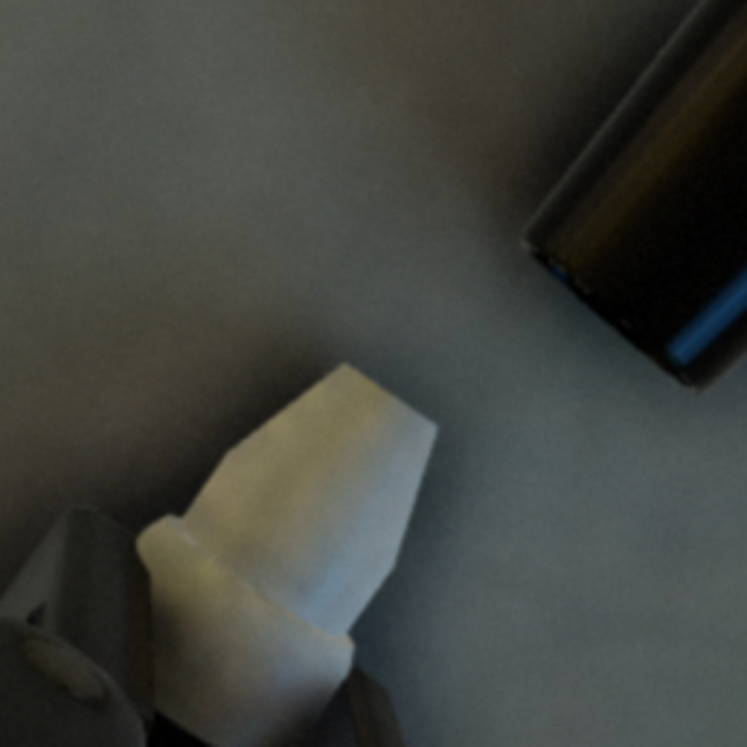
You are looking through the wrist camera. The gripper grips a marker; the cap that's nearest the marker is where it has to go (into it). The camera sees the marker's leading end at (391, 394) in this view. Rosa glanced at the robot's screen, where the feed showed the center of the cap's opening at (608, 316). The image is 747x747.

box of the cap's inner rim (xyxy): [527, 246, 691, 388]
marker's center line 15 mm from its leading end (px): (270, 565)
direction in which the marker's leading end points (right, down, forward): [0.56, -0.82, -0.14]
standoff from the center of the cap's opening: 14 mm
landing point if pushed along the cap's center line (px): (524, 246)
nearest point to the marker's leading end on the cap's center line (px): (470, 466)

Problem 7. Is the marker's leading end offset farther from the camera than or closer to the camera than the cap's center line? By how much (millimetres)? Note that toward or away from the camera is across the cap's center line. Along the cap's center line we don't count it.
Hard to tell from this view: probably between 9 mm closer and 5 mm farther. A closer look or another angle would help.

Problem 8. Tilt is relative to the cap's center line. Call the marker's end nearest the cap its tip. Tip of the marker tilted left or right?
Left

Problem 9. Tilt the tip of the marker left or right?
Right

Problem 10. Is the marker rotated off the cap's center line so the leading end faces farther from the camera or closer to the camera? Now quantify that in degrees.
3° farther
